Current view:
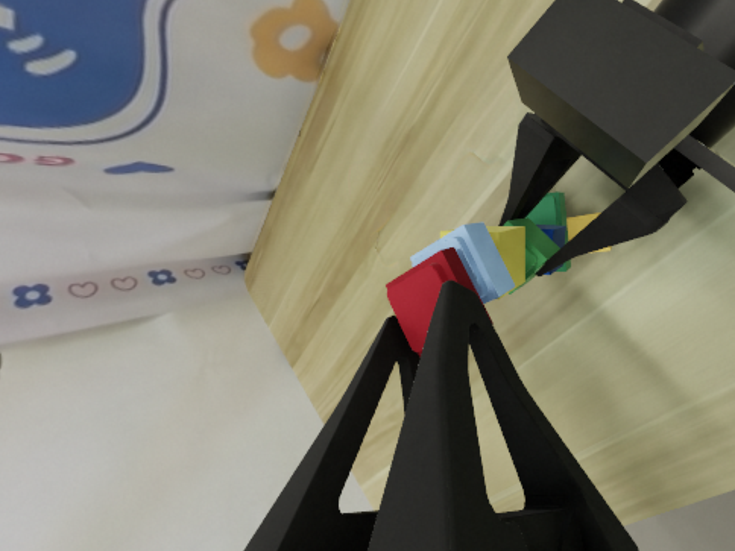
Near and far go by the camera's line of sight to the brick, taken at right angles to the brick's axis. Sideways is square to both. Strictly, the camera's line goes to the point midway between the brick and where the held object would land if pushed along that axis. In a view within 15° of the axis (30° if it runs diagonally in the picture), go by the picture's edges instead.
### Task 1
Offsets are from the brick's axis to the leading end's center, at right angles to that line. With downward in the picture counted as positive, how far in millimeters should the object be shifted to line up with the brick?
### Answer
-7.7 mm

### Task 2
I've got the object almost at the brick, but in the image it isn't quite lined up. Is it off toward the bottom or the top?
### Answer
bottom

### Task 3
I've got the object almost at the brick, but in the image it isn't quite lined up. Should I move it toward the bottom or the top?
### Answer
top
